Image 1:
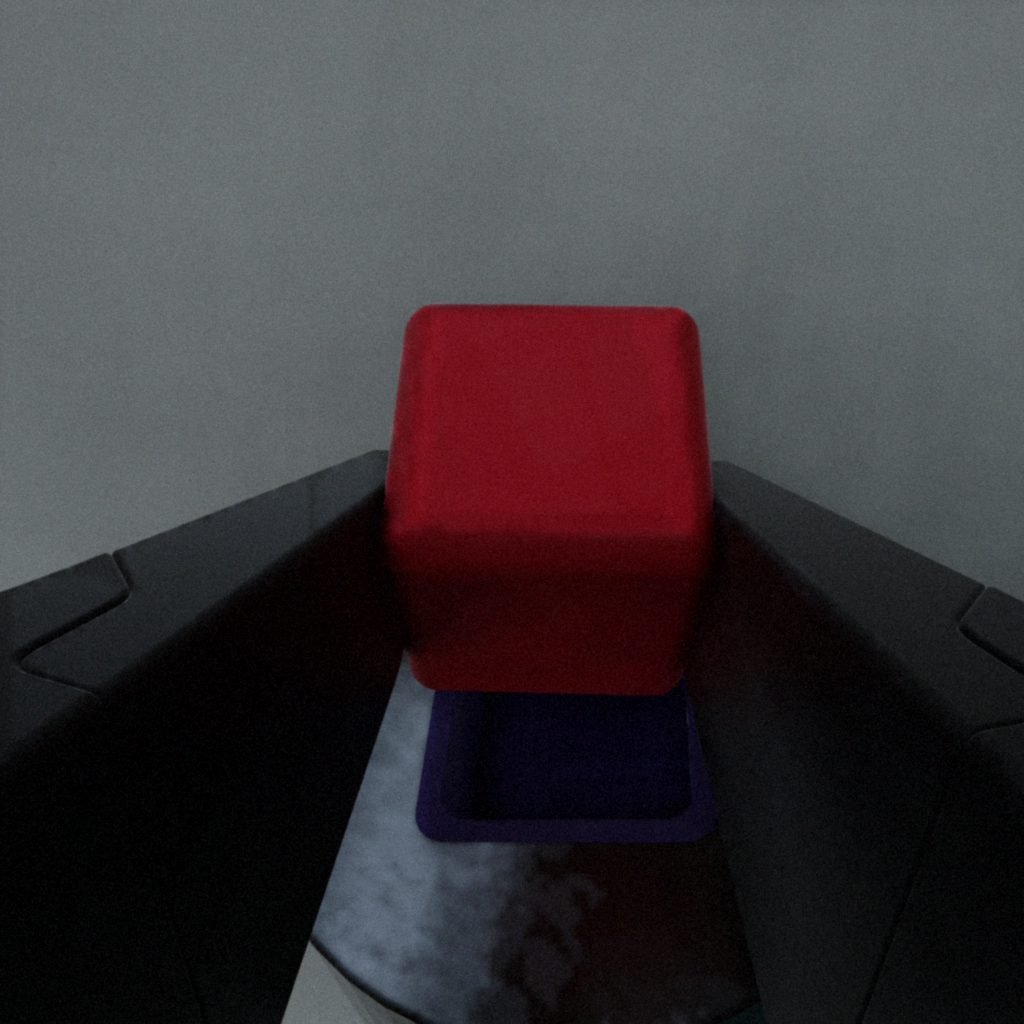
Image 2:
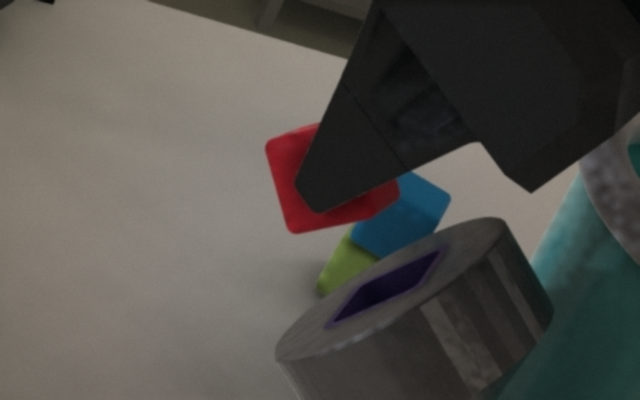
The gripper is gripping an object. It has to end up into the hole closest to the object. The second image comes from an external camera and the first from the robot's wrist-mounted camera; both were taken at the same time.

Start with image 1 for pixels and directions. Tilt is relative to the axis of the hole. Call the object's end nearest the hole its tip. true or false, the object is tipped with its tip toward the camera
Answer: false

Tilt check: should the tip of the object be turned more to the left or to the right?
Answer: right

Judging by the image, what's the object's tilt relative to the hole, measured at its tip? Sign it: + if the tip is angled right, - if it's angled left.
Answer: -5°
